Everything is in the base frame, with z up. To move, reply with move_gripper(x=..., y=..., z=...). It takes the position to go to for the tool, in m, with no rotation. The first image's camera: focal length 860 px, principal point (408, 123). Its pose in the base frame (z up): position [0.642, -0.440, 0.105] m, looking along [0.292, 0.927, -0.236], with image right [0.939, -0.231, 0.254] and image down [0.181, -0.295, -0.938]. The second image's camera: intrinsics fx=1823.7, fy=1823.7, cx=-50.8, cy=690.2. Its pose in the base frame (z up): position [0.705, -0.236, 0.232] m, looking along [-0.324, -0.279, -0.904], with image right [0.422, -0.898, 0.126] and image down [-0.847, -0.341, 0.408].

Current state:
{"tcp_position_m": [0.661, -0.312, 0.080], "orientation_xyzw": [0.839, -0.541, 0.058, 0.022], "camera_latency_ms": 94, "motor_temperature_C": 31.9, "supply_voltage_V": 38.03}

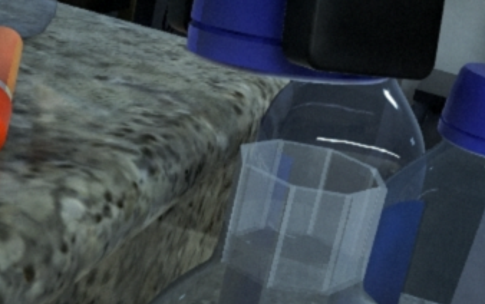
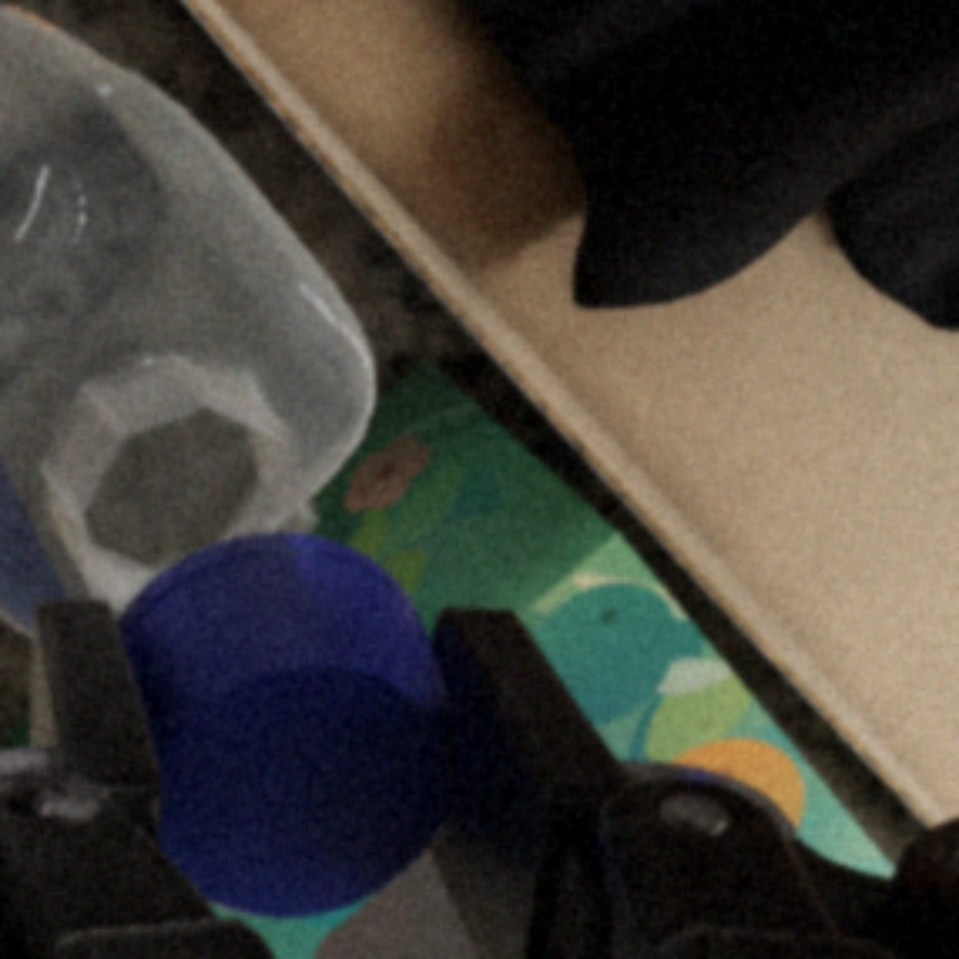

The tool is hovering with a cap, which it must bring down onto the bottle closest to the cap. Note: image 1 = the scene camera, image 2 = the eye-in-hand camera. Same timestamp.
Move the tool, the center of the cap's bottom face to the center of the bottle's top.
move_gripper(x=0.669, y=-0.305, z=0.062)
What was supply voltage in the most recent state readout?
38.03 V
